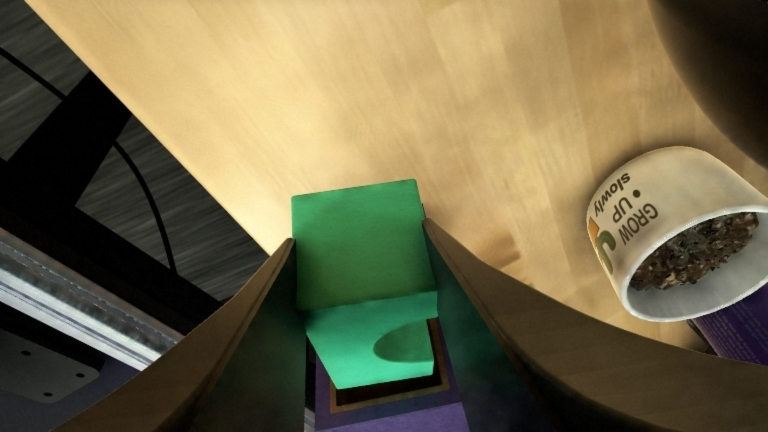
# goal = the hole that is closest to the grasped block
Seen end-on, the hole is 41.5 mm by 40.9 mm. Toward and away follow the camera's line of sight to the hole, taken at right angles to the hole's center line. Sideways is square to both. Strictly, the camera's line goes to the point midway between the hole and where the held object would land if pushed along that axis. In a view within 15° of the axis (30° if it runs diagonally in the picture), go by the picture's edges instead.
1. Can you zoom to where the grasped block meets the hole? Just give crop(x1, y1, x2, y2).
crop(200, 70, 560, 430)
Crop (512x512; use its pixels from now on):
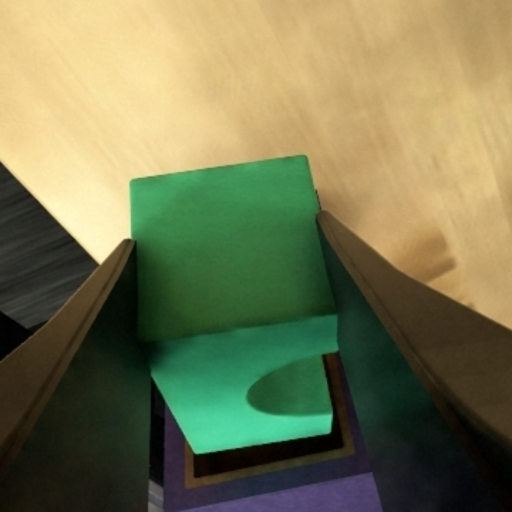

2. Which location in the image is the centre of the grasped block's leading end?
(254, 379)

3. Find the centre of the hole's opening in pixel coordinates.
(261, 396)

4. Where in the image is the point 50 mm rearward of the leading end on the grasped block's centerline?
(239, 299)

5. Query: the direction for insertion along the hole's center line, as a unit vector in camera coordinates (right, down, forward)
[0.24, 0.72, 0.66]

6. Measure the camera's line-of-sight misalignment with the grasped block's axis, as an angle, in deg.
20°

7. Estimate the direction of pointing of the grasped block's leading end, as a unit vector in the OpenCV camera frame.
[0.06, 0.56, 0.82]

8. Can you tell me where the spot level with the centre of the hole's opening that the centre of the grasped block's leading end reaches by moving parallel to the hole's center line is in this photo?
(262, 397)

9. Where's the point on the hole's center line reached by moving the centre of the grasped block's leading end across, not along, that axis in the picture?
(253, 378)

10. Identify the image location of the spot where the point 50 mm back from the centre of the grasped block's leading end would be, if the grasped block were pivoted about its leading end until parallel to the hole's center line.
(201, 260)

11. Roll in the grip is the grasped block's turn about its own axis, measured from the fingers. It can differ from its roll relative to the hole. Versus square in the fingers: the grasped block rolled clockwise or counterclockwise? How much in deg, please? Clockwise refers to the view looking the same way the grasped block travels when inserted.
0°

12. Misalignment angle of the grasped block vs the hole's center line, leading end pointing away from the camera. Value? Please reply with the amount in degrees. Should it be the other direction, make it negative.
+16

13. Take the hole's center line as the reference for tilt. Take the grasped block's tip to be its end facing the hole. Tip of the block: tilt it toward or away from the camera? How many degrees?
Toward, 16°

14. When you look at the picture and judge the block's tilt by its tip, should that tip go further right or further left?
The tip should go further right.

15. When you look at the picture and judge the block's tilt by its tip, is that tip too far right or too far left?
The tip is too far left.

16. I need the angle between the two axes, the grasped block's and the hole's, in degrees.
17°
